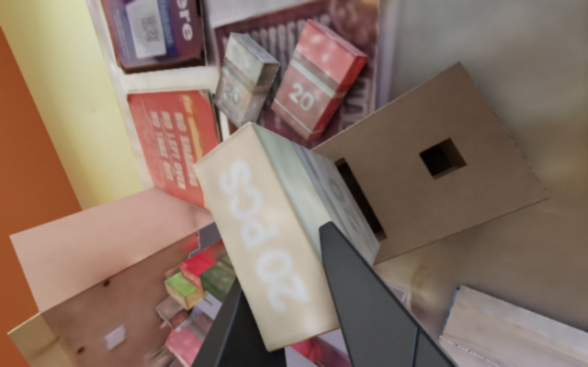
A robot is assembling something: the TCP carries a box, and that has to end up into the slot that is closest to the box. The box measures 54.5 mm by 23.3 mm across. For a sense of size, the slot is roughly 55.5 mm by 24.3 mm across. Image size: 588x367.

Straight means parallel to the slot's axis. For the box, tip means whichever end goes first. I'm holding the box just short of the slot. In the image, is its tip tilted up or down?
Down
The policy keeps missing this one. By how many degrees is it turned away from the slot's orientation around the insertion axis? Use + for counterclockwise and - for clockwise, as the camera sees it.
2.0°
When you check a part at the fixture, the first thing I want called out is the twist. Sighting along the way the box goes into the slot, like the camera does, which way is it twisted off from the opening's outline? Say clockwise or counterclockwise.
counterclockwise
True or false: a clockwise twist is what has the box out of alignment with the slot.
False
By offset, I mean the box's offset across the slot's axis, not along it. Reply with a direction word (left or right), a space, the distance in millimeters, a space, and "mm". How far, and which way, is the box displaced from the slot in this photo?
left 3.4 mm
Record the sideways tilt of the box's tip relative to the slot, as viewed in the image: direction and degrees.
Right, 3.4°
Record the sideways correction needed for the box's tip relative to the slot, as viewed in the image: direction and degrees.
Left, 3.4°
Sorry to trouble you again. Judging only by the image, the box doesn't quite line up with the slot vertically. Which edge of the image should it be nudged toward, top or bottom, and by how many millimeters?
Top, 2.0 mm
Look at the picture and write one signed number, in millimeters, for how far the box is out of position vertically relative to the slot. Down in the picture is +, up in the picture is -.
+2.0 mm
